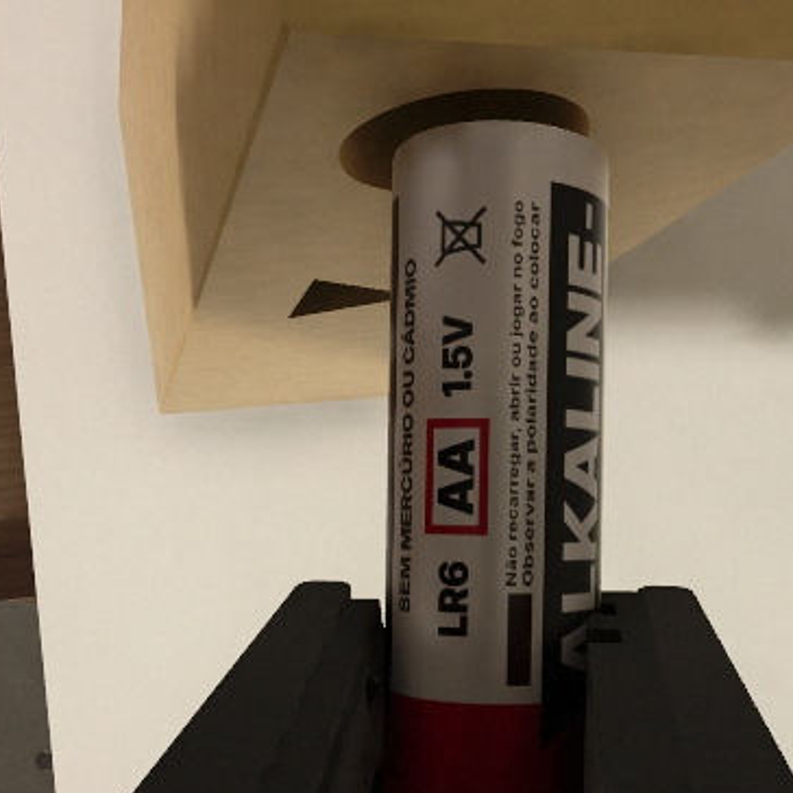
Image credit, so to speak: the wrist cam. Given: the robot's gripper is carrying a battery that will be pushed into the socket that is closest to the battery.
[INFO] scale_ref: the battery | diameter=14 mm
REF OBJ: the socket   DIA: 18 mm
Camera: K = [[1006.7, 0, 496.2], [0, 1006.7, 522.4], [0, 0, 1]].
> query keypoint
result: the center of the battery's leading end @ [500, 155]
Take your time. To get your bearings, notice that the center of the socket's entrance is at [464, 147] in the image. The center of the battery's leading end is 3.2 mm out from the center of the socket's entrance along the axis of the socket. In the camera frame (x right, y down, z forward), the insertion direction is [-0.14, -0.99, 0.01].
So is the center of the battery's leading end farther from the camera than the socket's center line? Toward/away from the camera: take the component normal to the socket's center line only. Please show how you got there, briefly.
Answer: Leading end at [500, 155], socket at [464, 147]
Gap along the axis ≈ 3.2 mm
Pushed straight in, it lands at [494, 106]
Its miss has a component of 35.8 px closer to the camera
Scale that way ≈ 5.94 px/mm
Offset = 35.8 / 5.94 = 6.0 mm
=> no
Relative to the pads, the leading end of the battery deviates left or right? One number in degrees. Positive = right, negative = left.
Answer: 0
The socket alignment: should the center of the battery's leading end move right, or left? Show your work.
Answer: Leading end at [500, 155], socket at [464, 147]
Gap along the axis ≈ 3.2 mm
Pushed straight in, it lands at [494, 106]
Its miss has a component of 34.6 px right
Scale that way ≈ 14.66 px/mm
Offset = 34.6 / 14.66 = 2.4 mm
=> left
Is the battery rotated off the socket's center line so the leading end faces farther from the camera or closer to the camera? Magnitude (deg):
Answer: closer, 1°
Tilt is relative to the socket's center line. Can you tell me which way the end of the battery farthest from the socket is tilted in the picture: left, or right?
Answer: Left
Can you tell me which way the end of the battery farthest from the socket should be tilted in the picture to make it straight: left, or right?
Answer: Right
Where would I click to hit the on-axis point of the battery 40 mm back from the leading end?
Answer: [490, 767]
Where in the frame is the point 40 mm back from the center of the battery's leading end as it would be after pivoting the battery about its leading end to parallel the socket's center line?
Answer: [585, 765]
